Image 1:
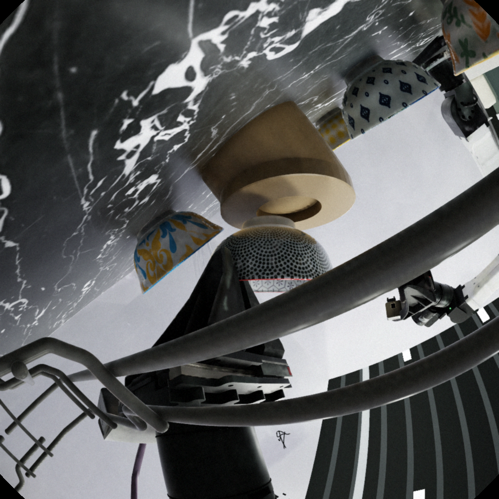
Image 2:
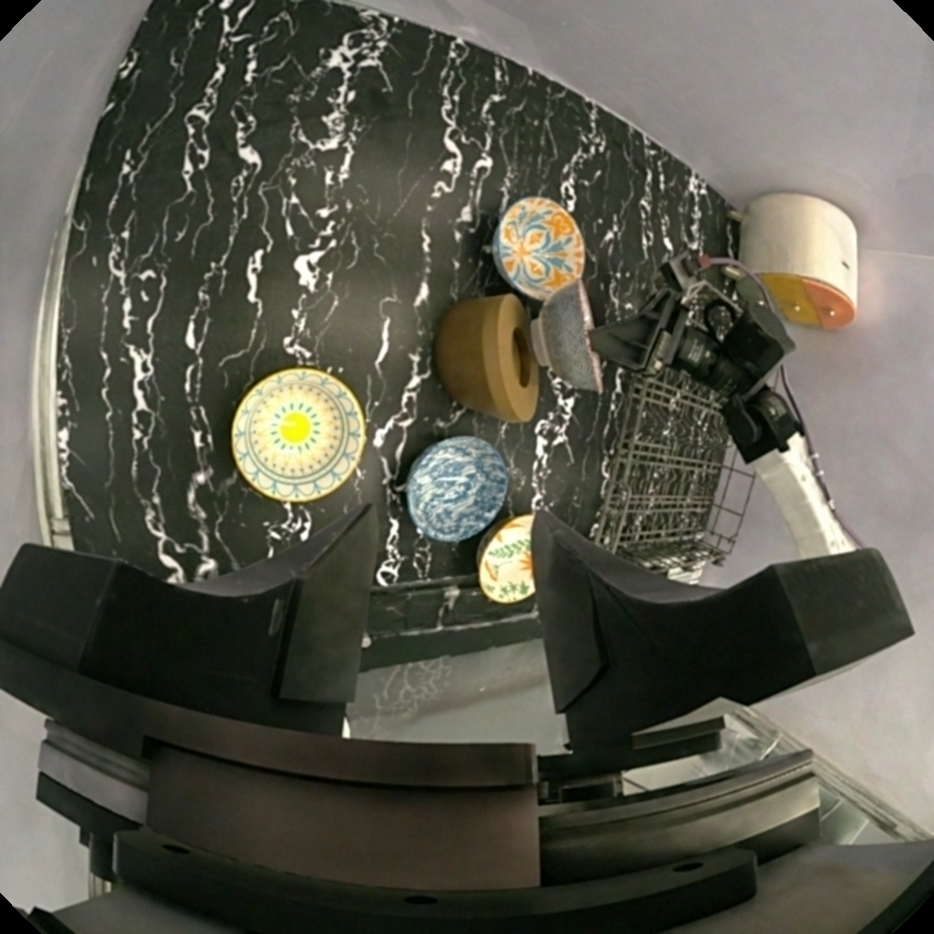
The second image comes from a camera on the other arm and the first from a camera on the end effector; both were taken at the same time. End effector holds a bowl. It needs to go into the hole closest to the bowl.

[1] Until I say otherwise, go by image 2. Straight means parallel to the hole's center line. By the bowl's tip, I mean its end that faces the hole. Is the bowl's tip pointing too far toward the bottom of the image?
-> Yes
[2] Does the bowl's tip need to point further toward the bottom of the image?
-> No
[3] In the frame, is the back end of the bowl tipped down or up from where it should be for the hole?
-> up
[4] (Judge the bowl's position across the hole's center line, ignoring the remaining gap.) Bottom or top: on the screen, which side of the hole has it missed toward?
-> top
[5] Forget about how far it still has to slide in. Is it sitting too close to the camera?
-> No
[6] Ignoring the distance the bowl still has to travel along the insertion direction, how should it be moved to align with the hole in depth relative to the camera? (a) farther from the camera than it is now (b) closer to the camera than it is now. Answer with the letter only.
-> b
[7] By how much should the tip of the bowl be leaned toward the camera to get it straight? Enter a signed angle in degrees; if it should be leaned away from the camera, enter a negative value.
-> -3°
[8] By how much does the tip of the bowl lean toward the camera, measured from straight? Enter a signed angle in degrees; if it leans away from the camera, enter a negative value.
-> 3°
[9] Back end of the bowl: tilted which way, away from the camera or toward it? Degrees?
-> Away from the camera, 3°
